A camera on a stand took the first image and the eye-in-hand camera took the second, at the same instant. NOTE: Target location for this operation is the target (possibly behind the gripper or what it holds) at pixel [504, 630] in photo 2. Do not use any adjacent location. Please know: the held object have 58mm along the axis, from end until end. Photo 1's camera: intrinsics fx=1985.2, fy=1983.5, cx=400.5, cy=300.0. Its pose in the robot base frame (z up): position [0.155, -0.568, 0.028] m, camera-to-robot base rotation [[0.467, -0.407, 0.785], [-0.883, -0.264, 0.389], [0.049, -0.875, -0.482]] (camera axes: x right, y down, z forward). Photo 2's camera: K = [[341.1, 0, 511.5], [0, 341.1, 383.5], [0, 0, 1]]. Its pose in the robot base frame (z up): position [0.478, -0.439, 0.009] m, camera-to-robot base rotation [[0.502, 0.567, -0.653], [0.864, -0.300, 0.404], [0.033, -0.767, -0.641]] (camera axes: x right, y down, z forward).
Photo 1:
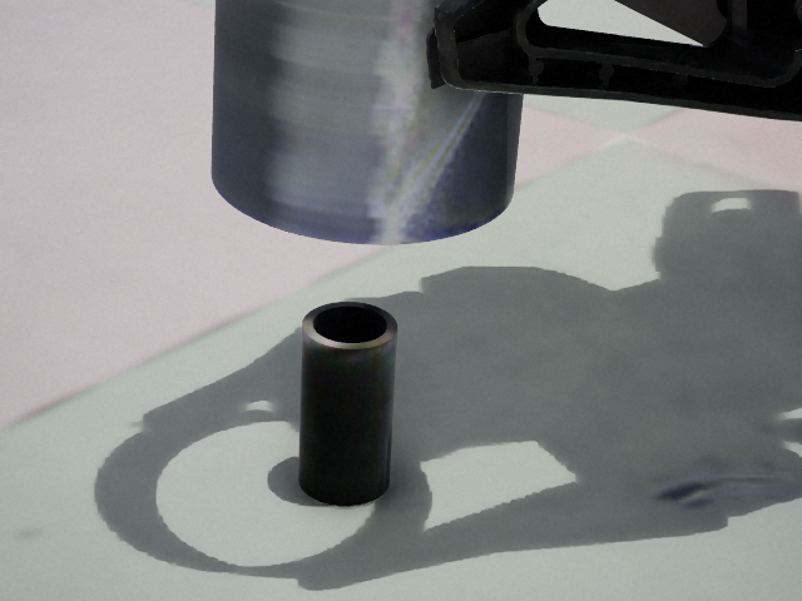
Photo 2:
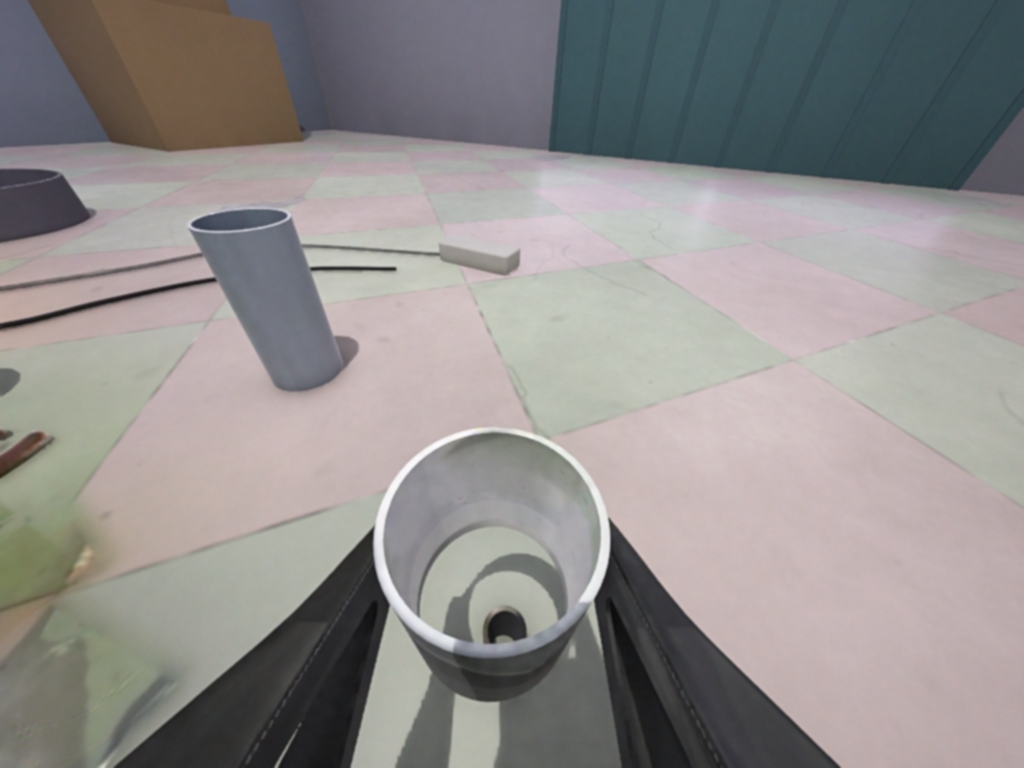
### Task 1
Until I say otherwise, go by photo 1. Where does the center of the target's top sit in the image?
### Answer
(349, 323)

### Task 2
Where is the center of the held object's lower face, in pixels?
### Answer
(362, 178)

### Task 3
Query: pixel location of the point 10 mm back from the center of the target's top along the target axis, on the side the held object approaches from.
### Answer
(351, 277)

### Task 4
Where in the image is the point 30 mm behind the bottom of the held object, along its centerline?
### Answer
(373, 19)

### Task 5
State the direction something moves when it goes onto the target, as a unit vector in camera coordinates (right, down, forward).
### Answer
[-0.05, 0.87, 0.48]

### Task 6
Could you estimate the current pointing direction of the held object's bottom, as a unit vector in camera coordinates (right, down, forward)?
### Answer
[-0.07, 0.88, 0.47]

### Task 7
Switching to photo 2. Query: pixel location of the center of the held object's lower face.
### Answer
(493, 596)

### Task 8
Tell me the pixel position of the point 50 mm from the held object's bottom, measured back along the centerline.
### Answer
(493, 529)

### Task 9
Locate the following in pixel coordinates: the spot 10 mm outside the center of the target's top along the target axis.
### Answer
(505, 622)

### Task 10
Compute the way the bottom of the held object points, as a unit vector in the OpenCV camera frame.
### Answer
[-0.04, 0.75, 0.66]

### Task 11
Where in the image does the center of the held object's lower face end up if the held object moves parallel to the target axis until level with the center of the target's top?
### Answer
(493, 626)

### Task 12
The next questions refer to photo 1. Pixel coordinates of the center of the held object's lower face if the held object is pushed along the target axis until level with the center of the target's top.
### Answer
(355, 336)

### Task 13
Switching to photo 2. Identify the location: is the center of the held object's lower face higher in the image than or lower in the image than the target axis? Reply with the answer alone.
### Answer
higher

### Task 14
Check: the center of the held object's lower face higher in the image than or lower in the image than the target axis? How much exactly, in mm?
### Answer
higher, 1 mm

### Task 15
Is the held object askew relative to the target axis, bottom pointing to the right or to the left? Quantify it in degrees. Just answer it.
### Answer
0 degrees

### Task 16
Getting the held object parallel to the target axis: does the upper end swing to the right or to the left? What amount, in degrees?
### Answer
0 degrees

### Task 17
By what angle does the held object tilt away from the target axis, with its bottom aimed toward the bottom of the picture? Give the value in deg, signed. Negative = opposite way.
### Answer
-1

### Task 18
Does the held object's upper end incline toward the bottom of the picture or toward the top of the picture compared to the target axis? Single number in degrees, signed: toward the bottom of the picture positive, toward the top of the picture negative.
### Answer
1

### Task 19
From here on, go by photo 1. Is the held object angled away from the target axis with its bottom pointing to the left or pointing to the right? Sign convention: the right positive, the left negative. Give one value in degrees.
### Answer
-1

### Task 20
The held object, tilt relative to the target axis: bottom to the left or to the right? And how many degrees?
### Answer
left, 1 degree

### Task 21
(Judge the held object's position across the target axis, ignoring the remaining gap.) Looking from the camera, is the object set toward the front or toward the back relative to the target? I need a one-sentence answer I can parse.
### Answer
It is set toward the front.

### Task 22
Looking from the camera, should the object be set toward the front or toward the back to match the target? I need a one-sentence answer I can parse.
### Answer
It should be set toward the back.
